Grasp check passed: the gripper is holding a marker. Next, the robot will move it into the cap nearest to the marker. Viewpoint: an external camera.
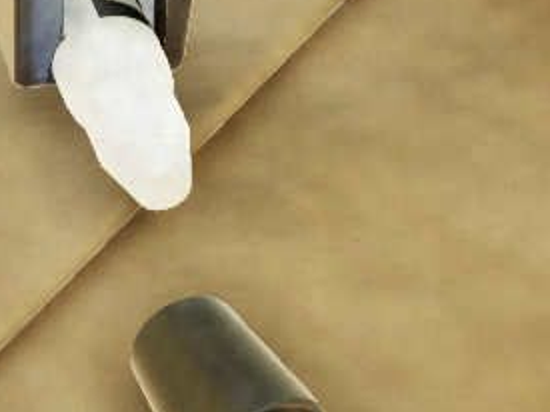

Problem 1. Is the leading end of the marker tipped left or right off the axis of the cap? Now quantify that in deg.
left, 11 degrees
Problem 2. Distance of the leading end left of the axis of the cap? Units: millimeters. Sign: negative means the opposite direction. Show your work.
Leading end at x=165, y=191, cap at x=181, y=339
Gap along the axis ≈ 26.1 mm
Pushed straight in, it lands at x=251, y=303
Its miss has a component of 77.7 px right
Scale that way ≈ 7.42 px/mm
Offset = 77.7 / 7.42 = 10.5 mm
So: -10.5
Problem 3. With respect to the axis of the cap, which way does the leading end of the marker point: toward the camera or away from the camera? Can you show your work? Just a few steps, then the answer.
Leading end at x=165, y=191
30 mm back along its center line: x=104, y=53
If it were straight, that would be at x=80, y=81
The difference has a component of 12.4 px toward the camera
At about 5.08 px/mm, that's 12.4 / 5.08 = 2.4 mm
Its tail end leans asin(2.4 / 30) = 5° that way, so its leading end points away from the camera
So: away
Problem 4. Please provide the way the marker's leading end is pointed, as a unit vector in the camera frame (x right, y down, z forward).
[0.41, 0.79, -0.45]
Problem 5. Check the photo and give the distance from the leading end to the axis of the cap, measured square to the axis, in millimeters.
10.8 mm
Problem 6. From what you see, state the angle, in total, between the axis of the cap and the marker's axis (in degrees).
12 degrees
